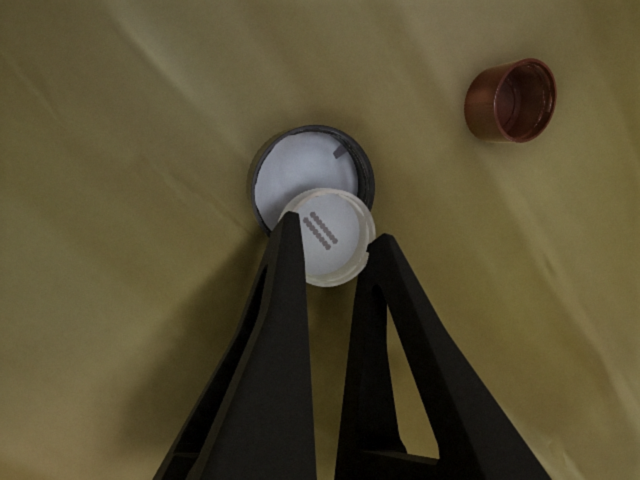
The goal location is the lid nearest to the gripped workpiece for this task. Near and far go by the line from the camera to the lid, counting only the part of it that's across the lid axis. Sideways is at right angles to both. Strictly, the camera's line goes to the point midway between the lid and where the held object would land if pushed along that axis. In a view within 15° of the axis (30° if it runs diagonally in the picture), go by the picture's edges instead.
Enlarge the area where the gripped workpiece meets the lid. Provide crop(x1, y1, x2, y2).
crop(170, 50, 550, 430)
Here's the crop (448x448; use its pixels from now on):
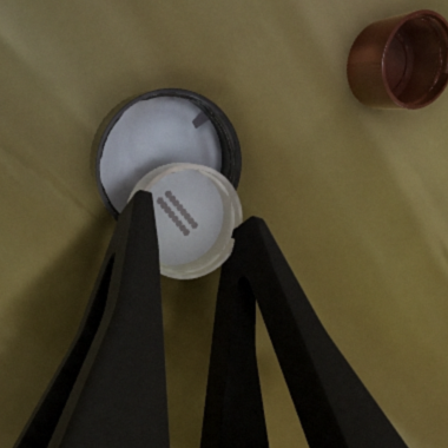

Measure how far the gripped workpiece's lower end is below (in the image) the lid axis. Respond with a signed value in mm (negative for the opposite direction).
10.9

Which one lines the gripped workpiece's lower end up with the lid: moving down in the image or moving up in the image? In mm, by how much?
10.9 mm up

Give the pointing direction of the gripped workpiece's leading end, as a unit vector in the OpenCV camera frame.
[-0.32, -0.18, 0.93]

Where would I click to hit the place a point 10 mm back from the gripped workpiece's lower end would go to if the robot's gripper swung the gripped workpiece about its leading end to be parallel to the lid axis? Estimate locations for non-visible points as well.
(188, 225)

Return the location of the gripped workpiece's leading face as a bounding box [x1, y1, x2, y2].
[124, 162, 225, 268]

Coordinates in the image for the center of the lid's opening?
(172, 168)

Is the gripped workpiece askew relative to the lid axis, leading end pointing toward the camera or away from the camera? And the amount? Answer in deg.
2.5° away

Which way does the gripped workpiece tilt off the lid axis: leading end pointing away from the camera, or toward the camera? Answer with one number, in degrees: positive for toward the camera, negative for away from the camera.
-2.5

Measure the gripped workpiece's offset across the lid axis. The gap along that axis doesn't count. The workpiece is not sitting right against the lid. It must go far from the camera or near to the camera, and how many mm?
Near to the camera, by 7.1 mm.

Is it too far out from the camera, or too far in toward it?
Too far out from the camera, 7.1 mm.

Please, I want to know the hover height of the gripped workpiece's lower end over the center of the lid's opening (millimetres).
3.6

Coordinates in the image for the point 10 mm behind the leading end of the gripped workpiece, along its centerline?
(188, 222)

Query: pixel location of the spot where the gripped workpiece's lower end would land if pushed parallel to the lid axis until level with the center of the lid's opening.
(172, 213)

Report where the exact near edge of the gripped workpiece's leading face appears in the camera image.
(131, 190)

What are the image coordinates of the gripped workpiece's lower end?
(176, 216)
